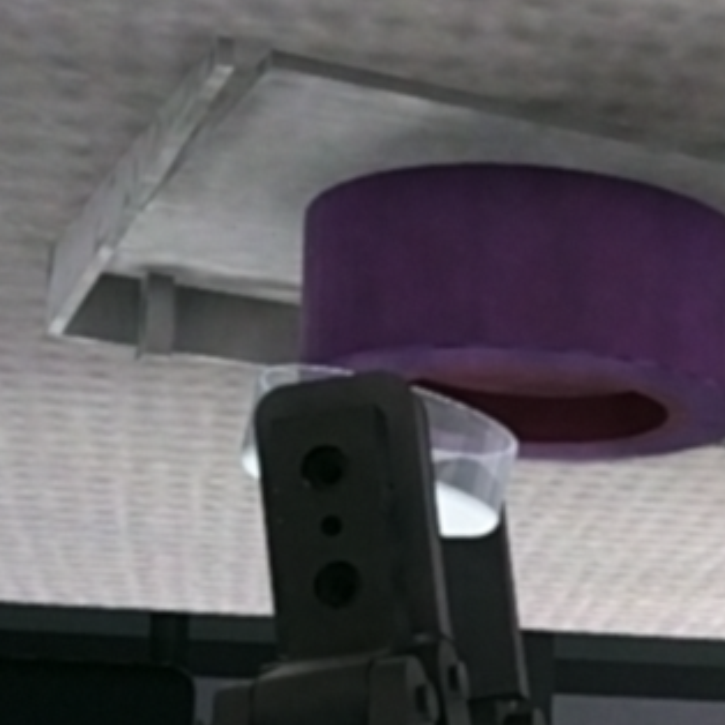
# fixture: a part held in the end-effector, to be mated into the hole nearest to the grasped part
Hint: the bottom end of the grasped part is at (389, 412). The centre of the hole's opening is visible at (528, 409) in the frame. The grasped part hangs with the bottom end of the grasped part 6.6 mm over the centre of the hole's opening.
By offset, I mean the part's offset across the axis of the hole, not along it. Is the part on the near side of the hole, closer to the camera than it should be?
Yes
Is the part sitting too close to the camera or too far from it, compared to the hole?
Too close
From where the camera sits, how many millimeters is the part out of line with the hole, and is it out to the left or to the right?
20 mm, to the left
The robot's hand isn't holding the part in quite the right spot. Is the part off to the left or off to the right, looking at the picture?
It's off to the left.
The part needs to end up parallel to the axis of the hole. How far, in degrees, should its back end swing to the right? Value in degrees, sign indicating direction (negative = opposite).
11.6
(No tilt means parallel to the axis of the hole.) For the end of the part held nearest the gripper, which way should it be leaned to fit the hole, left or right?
right
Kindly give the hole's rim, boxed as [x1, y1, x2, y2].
[384, 371, 669, 443]
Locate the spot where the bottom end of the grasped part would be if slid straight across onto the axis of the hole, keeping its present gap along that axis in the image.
(527, 451)
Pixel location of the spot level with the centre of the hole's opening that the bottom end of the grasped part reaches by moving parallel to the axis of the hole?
(391, 368)
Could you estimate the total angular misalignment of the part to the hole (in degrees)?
11.6°
